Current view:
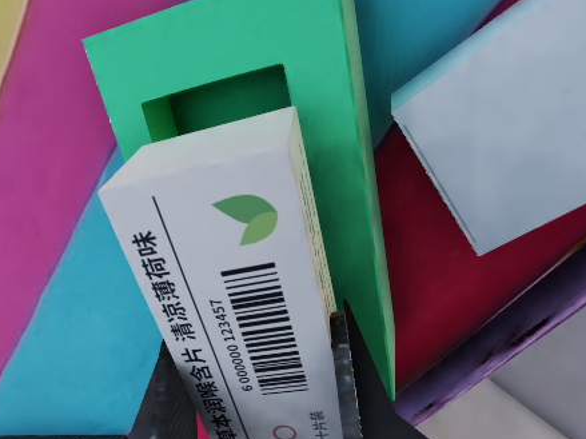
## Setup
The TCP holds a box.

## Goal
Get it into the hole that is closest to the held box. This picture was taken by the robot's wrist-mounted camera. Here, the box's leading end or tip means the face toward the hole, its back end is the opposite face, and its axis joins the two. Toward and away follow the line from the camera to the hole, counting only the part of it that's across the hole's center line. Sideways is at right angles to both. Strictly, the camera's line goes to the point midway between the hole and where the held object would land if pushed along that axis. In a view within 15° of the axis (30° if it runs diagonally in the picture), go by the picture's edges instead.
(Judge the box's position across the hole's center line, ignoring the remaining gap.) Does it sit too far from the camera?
Yes.

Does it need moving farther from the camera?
No.

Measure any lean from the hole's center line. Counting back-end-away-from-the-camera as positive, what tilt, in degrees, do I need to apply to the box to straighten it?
-2 degrees

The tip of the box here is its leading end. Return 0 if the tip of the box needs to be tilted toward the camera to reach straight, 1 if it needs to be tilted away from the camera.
1

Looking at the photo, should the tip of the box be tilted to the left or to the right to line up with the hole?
To the right.

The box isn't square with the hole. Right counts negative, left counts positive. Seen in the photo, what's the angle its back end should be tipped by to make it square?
9°

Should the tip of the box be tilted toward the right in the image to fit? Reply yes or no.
yes

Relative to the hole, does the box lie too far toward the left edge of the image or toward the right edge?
It lies too far toward the right edge.

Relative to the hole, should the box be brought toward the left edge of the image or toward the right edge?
It should be brought toward the left edge.
